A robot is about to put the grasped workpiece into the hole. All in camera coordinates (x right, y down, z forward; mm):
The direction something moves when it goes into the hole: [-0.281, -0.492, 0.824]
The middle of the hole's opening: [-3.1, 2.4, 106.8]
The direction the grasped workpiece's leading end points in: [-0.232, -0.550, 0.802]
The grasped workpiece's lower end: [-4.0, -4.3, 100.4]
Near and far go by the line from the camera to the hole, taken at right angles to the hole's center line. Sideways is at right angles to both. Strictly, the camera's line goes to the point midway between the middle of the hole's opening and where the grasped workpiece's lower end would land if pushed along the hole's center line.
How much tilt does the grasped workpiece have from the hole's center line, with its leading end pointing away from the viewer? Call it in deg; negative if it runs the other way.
-2
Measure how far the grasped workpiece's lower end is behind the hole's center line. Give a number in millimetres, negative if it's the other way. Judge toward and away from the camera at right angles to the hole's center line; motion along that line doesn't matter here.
-8.9
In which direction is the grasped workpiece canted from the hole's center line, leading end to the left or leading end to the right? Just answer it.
right
